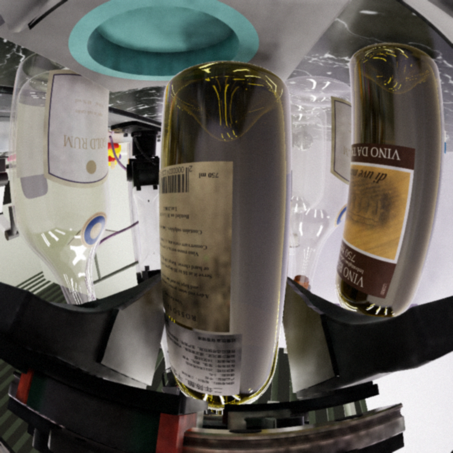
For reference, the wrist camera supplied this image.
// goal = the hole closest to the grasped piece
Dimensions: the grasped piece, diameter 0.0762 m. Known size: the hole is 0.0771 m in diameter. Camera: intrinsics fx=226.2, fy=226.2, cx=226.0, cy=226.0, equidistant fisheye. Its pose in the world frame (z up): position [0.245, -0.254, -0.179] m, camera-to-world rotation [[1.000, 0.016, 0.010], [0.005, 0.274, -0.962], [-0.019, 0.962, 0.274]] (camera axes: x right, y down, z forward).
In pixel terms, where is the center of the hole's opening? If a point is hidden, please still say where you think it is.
(162, 50)
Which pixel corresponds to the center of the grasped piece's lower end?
(227, 91)
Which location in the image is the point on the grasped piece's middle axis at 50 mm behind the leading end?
(225, 168)
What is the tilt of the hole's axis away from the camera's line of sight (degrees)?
61°
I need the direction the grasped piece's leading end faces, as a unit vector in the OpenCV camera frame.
[0.02, -0.99, -0.11]
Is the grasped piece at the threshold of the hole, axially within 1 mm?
no
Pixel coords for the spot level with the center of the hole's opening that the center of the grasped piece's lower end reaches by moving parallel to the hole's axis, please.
(227, 71)
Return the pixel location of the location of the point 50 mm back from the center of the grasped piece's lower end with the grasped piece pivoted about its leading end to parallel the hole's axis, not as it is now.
(225, 169)
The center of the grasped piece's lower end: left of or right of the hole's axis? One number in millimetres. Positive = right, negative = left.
36.9
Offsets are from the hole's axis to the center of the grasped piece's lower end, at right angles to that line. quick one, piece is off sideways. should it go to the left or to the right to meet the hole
to the left
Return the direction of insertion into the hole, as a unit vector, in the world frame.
[0.00, 0.00, -1.00]
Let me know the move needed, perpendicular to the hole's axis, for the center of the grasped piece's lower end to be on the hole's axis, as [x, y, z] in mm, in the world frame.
[-32.9, 33.2, 0.0]
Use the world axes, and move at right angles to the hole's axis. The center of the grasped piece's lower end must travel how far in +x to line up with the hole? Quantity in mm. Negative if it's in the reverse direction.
-32.9
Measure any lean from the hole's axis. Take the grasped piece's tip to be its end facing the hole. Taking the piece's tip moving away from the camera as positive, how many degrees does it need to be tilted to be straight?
-10°
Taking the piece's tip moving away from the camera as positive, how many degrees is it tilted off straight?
10°
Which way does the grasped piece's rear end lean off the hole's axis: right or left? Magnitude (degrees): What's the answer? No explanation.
left, 1°
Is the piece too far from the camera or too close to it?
Too far from the camera, by 28.7 mm.
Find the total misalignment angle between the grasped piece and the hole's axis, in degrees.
10°
